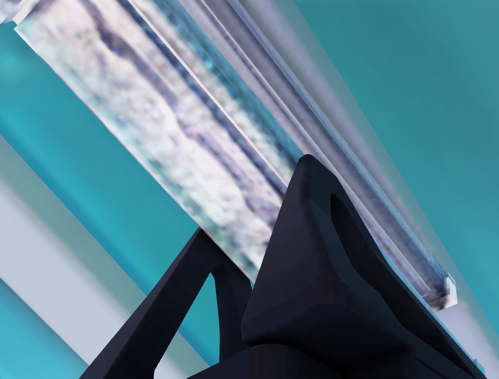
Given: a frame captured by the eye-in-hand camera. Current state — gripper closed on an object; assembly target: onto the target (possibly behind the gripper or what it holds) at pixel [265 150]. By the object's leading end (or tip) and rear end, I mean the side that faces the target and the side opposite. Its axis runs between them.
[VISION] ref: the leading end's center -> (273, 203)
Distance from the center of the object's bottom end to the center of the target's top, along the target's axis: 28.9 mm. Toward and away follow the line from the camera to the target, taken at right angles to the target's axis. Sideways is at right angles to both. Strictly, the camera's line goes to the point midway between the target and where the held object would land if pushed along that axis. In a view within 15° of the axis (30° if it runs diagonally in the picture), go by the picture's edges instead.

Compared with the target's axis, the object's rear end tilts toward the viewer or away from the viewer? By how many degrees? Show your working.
If it were straight, the object would be seen about 34° from end-on
It's seen about 33° from end-on
Its rear end leans 34 - 33 = 1° toward the viewer, so its leading end points away from the viewer
=> 1° toward

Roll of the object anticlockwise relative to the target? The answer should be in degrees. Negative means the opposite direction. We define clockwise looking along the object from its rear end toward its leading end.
+1

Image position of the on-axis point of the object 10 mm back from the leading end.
(266, 219)

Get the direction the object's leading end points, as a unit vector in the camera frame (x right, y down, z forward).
[0.17, -0.48, 0.86]

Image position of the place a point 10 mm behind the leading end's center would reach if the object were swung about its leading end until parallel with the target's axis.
(266, 220)

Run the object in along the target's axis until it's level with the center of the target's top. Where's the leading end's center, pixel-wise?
(289, 160)

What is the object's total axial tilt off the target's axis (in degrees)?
1
